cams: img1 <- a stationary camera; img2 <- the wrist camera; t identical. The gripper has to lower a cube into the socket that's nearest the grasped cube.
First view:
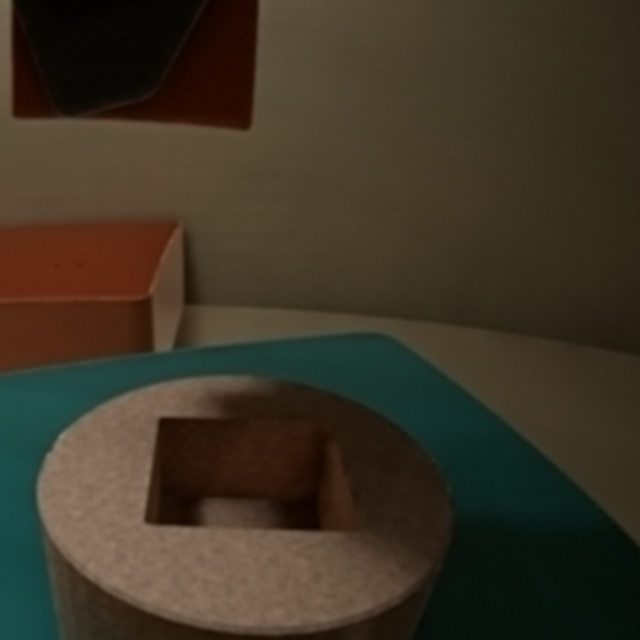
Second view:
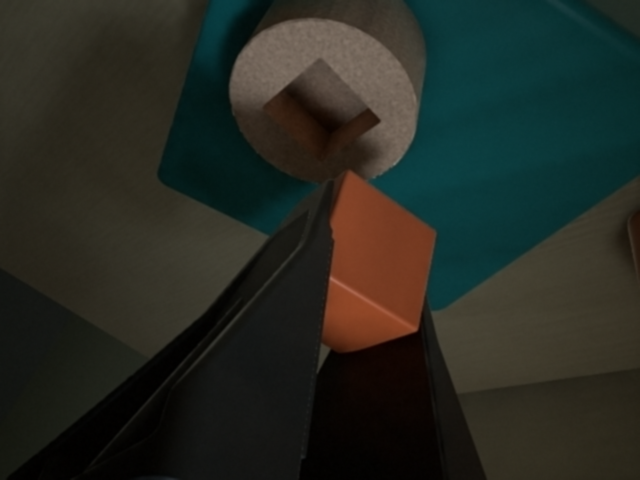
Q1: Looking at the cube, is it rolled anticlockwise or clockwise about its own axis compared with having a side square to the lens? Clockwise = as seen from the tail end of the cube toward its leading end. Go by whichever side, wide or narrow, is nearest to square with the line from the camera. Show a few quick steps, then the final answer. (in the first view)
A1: Across its leading end, its midline runs from [22, 118] to [227, 128]
Square to the camera, that would run from [23, 118] to [229, 128]
So it's rolled about 4° anticlockwise
=> Anticlockwise

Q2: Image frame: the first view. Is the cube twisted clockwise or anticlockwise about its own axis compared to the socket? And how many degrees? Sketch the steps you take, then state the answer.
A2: Across its leading end, its midline runs from [22, 118] to [227, 128]
Matched to the socket, that would run from [25, 117] to [230, 128]
So it's rolled about 9° anticlockwise
=> Anticlockwise, 9°

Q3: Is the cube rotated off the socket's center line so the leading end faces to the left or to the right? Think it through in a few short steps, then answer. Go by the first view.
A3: Leading end at [126, 119]
10 mm back along its center line: [128, 54]
If it were straight, that would be at [120, 54]
The difference has a component of 7.9 px to the right
At about 7.05 px/mm, that's 7.9 / 7.05 = 1.1 mm
Its tail end leans asin(1.1 / 10) = 6° that way, so its leading end points to the left
=> Left

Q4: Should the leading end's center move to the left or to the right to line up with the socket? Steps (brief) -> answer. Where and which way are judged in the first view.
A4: Leading end at [126, 119], socket at [249, 466]
Gap along the axis ≈ 50.9 mm
Pushed straight in, it lands at [145, 420]
Its miss has a component of 104.6 px to the left
Scale that way ≈ 6.02 px/mm
Offset = 104.6 / 6.02 = 17.4 mm
=> Right

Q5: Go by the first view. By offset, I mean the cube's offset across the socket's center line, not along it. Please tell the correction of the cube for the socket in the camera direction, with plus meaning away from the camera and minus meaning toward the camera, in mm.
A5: -13.7 mm

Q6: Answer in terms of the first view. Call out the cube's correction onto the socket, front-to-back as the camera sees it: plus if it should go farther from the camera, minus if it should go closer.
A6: -13.7 mm

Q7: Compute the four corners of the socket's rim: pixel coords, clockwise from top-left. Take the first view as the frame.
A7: [158, 416], [328, 421], [361, 532], [142, 524]

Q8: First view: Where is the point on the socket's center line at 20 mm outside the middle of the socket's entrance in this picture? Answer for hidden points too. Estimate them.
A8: [256, 347]

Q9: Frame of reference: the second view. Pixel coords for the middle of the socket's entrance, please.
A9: [320, 114]

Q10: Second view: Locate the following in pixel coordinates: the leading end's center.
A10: [359, 223]

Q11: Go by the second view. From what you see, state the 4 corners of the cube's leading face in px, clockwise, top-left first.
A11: [287, 216], [348, 166], [438, 230], [367, 267]

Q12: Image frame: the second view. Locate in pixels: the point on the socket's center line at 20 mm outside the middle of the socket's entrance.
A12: [306, 150]

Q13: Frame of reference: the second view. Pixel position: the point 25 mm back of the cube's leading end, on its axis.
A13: [334, 302]

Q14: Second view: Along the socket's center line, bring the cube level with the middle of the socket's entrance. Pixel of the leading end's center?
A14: [384, 114]

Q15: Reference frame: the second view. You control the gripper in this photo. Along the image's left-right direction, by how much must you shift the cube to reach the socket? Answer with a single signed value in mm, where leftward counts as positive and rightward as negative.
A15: +20.8 mm

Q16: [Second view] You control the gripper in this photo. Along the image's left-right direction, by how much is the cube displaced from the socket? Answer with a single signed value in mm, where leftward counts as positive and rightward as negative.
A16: -20.8 mm
